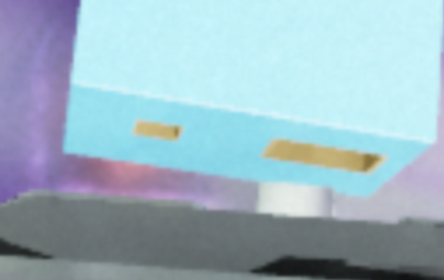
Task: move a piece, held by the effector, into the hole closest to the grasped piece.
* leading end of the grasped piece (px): (296, 189)
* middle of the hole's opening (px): (323, 156)
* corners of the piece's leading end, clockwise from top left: (258, 181), (336, 187), (333, 197), (258, 191)
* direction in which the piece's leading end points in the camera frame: [0.07, -0.96, 0.27]
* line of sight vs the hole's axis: 72°
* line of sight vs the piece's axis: 68°
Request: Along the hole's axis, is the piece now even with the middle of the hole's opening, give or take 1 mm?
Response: no
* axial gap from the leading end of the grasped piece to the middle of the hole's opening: 7 mm
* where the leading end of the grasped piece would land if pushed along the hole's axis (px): (299, 150)
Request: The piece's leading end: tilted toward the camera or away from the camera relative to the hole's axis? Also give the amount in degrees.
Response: away, 5°
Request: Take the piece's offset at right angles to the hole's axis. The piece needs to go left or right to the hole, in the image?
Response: Right
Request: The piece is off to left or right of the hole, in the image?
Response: Left
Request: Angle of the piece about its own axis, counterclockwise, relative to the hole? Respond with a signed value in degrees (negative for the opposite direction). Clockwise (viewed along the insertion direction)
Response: 12
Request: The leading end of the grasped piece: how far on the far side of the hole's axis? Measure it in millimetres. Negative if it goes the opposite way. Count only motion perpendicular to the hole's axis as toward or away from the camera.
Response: -2
